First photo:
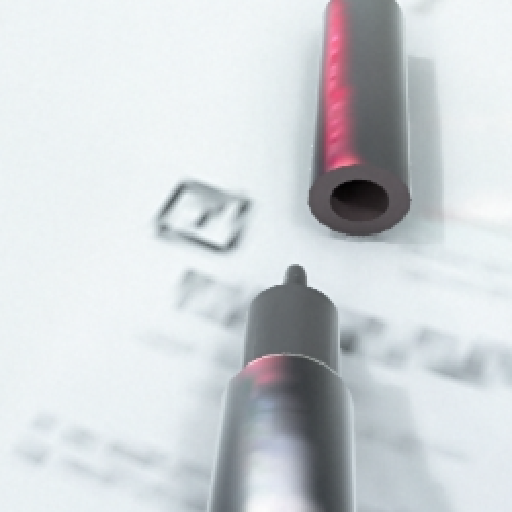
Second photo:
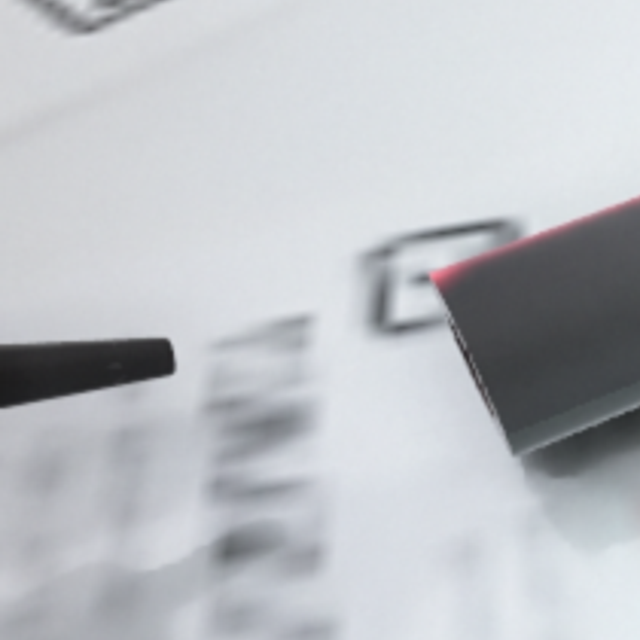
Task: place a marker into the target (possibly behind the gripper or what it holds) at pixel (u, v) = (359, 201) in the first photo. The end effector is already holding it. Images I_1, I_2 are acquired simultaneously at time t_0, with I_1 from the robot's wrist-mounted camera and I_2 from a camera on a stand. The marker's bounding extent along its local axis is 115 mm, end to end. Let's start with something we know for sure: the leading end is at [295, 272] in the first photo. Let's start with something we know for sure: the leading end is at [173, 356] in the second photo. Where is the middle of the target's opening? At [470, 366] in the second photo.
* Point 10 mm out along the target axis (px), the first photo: [358, 250]
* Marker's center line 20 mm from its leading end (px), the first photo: [290, 357]
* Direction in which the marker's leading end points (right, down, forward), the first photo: [0.00, -0.27, 0.96]
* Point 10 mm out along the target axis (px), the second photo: [338, 418]
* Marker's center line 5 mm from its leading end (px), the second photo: [94, 365]
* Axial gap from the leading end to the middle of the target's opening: 18.4 mm
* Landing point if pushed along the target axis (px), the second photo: [421, 265]
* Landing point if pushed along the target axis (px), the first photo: [303, 177]

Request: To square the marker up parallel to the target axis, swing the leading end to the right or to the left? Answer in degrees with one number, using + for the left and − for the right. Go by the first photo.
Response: -1

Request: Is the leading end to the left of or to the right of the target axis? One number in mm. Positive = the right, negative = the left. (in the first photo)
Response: -8.5

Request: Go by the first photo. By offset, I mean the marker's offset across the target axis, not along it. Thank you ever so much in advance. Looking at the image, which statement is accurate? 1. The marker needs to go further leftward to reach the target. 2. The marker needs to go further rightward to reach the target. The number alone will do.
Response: 2

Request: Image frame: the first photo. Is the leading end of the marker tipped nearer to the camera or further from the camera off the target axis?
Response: Further

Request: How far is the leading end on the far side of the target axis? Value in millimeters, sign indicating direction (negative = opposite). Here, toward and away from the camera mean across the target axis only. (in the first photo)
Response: -4.4

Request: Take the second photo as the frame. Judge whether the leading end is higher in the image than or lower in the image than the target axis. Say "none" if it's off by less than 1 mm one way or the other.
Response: Higher

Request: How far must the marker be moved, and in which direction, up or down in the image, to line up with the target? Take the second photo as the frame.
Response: 8.5 mm down
